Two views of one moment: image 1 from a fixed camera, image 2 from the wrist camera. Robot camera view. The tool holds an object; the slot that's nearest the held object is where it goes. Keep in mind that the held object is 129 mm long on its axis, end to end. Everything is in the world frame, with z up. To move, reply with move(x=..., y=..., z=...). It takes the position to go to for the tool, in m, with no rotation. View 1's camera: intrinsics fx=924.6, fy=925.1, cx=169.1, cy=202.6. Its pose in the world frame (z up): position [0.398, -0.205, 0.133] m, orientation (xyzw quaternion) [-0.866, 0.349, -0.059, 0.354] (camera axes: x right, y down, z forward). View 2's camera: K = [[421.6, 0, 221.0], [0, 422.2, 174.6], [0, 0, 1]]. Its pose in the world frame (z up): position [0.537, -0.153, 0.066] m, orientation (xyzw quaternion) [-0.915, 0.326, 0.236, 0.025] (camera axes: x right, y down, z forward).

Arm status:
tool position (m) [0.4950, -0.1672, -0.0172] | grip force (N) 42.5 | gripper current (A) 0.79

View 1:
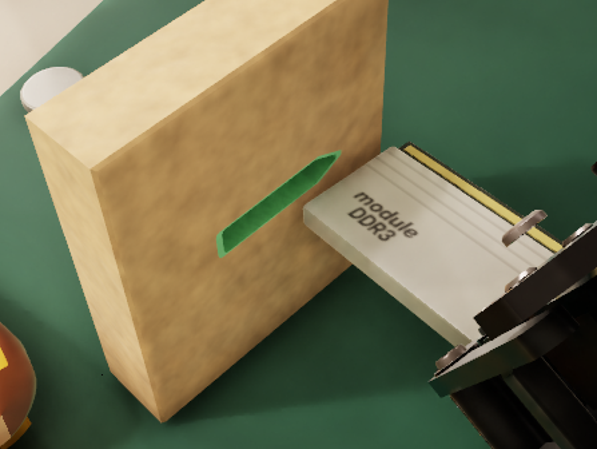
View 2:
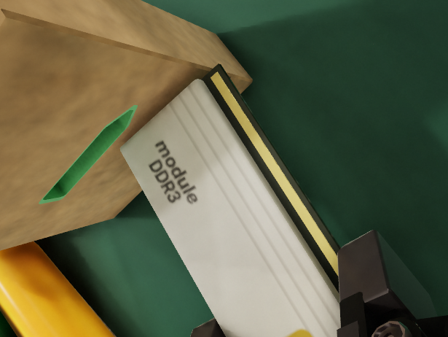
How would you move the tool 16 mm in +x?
move(x=0.5110, y=-0.1672, z=-0.0172)
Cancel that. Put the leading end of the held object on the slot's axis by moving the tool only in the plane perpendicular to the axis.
move(x=0.4756, y=-0.1672, z=-0.0091)
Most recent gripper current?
0.79 A
